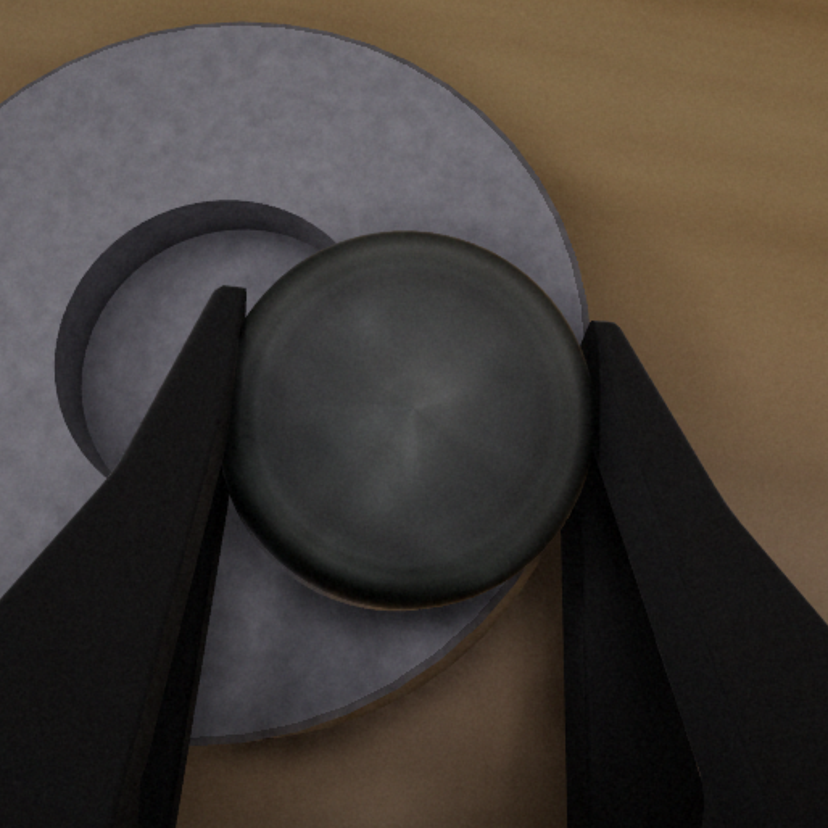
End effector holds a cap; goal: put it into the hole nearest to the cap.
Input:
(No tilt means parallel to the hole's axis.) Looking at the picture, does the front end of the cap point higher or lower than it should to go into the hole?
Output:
higher
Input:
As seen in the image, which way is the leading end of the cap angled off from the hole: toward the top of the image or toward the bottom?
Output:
top
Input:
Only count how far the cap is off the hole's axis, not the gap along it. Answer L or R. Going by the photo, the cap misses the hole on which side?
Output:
R
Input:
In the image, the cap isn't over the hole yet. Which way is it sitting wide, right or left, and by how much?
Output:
Right, 24.9 mm
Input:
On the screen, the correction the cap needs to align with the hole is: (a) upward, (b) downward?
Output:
(a) upward
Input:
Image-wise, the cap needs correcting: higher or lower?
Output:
Higher
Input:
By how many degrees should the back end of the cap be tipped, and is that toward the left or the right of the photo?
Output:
10°, toward the left.
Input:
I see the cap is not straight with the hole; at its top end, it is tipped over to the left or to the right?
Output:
It is tipped to the right.
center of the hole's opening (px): [217, 350]
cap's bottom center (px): [398, 431]
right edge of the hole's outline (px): [379, 350]
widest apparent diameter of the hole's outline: 331 px
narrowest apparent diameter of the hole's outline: 305 px
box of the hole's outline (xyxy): [54, 200, 378, 512]
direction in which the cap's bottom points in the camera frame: [-0.16, 0.22, 0.96]
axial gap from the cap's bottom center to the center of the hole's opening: 10.8 mm
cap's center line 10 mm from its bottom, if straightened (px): [391, 412]
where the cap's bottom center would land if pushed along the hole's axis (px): [404, 449]
